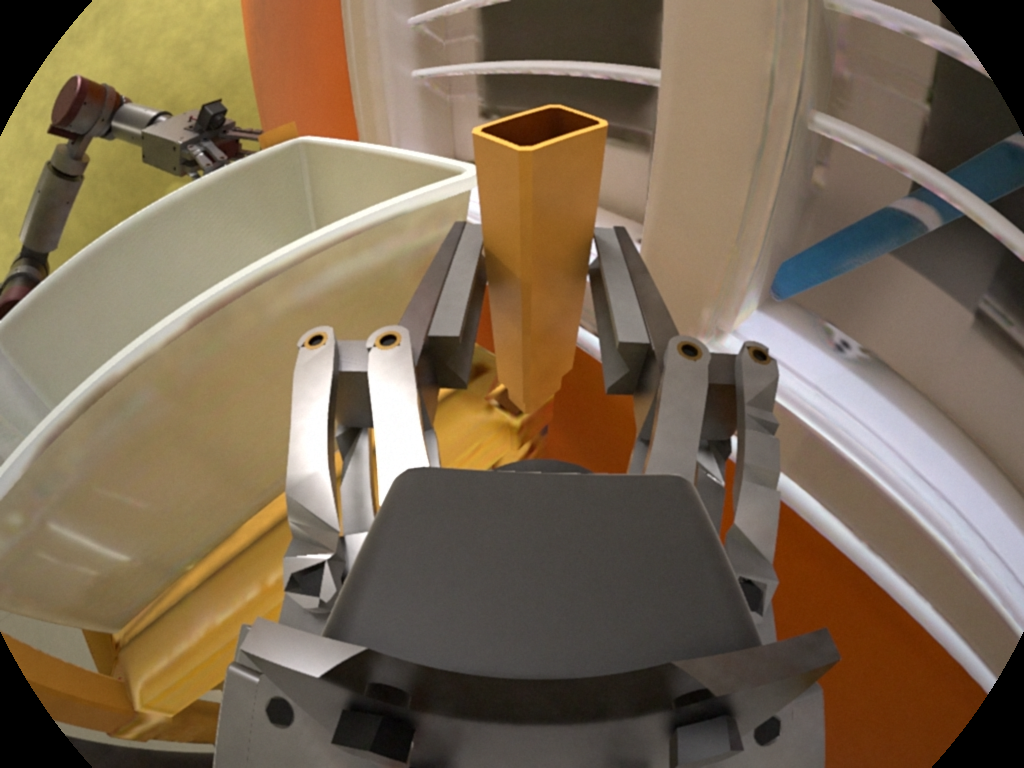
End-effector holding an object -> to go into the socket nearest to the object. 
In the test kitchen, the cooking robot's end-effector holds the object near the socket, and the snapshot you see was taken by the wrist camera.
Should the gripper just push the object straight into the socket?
Not yet. Swing the object's rear end 13 degrees away from the camera, pivoting on its bottom. Roll it 5 degrees counterclockwise, as seen from its rear end. Move the object 9 mm left and 8 mm away from the camera. Then guide it straight in.
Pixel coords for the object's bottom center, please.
(535, 391)
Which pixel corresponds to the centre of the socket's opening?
(519, 392)
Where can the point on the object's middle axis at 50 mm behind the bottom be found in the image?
(537, 332)
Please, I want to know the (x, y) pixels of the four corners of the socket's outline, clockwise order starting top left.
(491, 398), (524, 372), (546, 386), (514, 413)
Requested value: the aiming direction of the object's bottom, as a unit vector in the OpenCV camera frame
[0.03, 0.52, 0.85]
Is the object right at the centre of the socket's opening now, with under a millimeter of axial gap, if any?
No
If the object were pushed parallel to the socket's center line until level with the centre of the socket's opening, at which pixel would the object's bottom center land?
(534, 402)
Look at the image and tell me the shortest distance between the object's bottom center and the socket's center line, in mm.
12 mm
